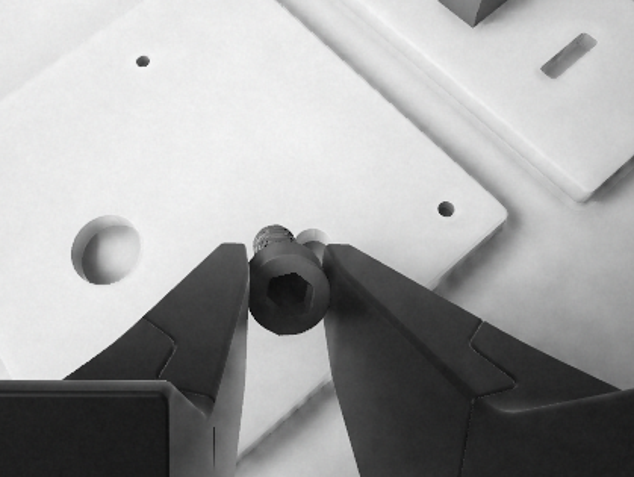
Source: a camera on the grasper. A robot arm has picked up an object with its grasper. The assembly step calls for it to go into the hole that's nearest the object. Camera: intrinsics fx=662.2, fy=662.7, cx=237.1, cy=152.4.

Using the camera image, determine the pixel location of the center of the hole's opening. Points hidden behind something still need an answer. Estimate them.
(312, 247)
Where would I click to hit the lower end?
(274, 244)
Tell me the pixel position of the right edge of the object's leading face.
(295, 240)
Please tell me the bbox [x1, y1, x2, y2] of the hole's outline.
[293, 228, 332, 266]
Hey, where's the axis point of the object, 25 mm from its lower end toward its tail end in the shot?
(287, 289)
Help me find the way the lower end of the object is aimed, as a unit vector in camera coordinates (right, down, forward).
[-0.03, -0.14, 0.99]
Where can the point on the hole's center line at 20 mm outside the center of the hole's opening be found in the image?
(309, 218)
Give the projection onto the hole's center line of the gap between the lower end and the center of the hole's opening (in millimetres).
24.8 mm
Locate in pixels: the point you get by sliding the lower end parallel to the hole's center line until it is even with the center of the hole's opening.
(283, 277)
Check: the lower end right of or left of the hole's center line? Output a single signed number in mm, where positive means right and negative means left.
-7.9
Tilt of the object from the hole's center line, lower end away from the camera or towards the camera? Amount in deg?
Away, 34°
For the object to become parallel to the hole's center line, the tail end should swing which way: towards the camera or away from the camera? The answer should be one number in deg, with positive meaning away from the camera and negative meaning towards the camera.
34
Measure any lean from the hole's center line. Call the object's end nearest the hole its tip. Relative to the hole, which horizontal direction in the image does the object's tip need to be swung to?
Right
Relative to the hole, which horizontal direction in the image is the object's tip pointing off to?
Left
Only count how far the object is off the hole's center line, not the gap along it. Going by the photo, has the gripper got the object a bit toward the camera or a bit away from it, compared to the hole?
A bit toward the camera, 5.7 mm.
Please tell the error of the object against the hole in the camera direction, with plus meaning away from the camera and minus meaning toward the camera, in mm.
-5.7 mm
